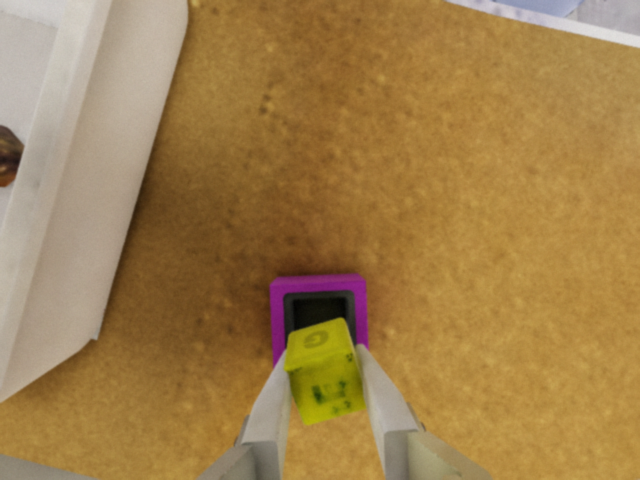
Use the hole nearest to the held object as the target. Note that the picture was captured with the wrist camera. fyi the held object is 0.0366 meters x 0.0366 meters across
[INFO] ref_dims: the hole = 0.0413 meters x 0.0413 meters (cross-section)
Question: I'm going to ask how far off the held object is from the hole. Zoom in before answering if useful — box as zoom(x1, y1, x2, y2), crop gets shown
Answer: zoom(270, 270, 440, 440)
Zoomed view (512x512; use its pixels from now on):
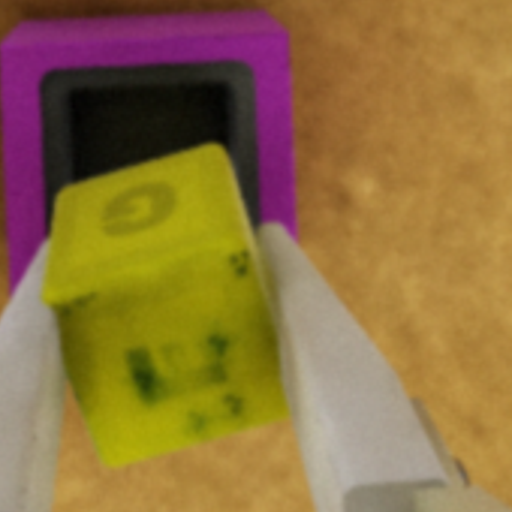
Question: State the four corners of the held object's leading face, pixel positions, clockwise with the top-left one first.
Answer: (55, 186), (220, 136), (267, 283), (108, 329)
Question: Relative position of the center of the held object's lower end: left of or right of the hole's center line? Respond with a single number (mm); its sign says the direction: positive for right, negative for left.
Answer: 2.0
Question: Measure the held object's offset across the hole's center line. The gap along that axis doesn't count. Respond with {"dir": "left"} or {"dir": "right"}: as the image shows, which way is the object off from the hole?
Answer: {"dir": "right"}
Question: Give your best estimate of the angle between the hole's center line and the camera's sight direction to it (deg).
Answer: 19°
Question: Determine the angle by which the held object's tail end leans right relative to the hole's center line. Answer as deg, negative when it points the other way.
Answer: 0
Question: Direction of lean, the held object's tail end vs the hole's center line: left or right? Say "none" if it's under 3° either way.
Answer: none
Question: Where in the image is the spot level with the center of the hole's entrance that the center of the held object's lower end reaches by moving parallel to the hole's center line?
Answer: (161, 201)
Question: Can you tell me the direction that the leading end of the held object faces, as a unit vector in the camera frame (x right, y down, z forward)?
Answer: [-0.03, -0.20, 0.98]
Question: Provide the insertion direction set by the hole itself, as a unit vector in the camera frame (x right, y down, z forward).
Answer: [-0.01, -0.01, 1.00]
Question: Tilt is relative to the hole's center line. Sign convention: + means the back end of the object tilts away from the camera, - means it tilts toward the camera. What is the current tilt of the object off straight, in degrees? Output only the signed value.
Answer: +11
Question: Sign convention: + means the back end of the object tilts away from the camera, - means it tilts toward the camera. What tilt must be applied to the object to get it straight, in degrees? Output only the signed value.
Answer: -11
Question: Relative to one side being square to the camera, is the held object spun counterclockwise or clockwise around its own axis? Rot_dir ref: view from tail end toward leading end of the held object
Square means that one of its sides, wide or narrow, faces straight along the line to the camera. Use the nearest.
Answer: Counterclockwise
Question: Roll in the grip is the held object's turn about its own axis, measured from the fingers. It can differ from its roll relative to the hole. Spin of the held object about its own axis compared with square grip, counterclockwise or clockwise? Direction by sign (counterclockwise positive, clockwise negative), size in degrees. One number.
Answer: 14
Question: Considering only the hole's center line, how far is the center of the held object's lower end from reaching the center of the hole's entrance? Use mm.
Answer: 19.4 mm
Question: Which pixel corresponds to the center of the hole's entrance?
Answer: (151, 171)
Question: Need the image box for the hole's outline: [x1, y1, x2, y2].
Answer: [59, 80, 242, 263]
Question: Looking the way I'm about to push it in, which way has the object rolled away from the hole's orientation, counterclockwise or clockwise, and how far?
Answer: Counterclockwise, 15°.
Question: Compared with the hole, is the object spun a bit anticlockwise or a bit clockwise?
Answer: anticlockwise
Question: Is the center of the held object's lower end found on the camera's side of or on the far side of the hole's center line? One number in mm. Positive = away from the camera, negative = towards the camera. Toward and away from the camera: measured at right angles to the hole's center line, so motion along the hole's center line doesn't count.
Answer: 7.1
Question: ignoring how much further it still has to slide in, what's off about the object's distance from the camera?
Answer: it's too far
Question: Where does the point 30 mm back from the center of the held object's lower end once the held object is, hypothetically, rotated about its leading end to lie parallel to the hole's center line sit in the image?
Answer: (167, 306)
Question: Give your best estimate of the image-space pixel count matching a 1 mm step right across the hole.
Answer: 4.2
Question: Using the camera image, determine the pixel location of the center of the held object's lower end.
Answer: (163, 235)
